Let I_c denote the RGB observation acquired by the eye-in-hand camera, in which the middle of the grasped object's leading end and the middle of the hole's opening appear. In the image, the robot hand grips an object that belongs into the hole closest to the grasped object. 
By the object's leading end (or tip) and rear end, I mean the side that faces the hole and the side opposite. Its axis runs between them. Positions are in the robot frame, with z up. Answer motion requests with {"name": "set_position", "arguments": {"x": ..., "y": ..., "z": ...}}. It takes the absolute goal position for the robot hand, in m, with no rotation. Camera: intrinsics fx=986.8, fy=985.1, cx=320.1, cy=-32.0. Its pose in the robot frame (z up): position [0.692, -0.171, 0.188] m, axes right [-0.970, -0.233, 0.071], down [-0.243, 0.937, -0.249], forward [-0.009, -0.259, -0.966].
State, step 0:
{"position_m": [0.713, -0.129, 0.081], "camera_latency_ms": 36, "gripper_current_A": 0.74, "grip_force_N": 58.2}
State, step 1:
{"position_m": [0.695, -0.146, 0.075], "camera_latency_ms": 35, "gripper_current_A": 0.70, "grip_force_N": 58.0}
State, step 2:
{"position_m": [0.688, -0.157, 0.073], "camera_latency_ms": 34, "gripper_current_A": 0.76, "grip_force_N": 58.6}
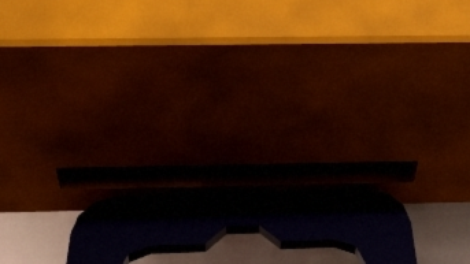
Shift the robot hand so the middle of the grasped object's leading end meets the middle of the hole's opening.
{"name": "set_position", "arguments": {"x": 0.689, "y": -0.159, "z": 0.076}}
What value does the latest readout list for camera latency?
34 ms
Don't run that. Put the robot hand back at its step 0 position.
{"name": "set_position", "arguments": {"x": 0.713, "y": -0.129, "z": 0.081}}
